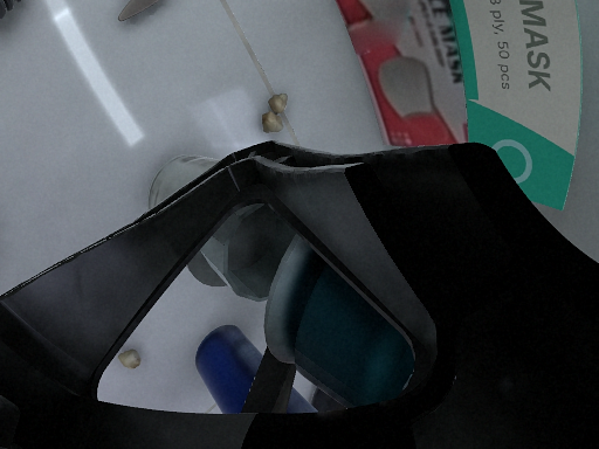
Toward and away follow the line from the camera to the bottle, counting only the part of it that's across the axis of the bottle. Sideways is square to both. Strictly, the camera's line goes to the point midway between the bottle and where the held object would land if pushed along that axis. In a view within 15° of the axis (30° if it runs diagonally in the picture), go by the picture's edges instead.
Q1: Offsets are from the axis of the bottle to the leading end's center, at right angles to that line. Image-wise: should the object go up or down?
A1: Down
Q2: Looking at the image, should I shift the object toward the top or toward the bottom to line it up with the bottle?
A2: Shift it toward the bottom of the image.
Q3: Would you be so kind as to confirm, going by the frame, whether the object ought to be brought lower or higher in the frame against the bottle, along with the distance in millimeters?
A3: Lower, 2.8 mm
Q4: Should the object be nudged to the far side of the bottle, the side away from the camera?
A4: Yes
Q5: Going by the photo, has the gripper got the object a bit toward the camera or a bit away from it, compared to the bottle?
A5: A bit toward the camera, 1.6 mm.
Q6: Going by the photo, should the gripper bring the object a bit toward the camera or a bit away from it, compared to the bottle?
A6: A bit away from the camera, 1.6 mm.
